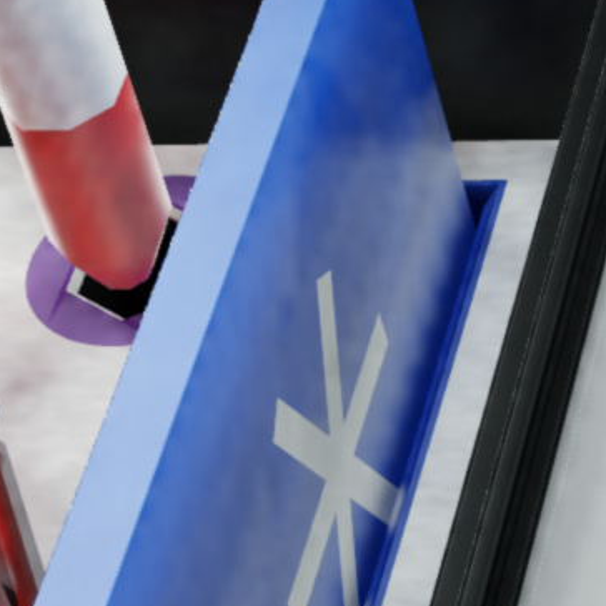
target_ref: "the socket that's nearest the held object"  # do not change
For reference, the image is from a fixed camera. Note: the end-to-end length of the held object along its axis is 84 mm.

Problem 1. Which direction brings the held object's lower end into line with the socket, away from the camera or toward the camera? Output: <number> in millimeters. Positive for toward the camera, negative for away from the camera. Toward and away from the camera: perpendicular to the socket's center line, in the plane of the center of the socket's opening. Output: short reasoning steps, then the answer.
Bottom at (127, 272), socket at (144, 258)
Gap along the axis ≈ 2.9 mm
Pushed straight in, it lands at (133, 288)
Its miss has a component of 24.7 px toward the camera
Scale that way ≈ 4.86 px/mm
Offset = 24.7 / 4.86 = 5.1 mm
=> -5.1
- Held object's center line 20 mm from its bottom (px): (88, 160)
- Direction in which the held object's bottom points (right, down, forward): [0.26, 0.75, 0.61]
